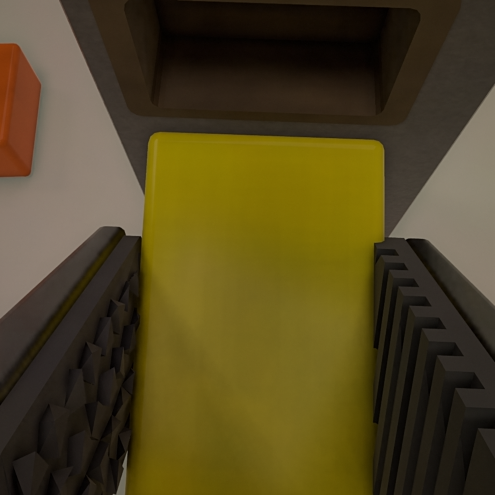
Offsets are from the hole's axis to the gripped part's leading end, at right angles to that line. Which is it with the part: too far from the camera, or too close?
Too far from the camera, 10 mm.
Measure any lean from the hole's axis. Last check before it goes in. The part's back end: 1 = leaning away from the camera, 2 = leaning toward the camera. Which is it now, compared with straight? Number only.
1
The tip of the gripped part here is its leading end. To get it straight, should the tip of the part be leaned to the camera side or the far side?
Lean it 11° to the far side.
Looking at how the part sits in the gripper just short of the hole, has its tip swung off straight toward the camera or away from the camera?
Its tip has swung 11° toward the camera.
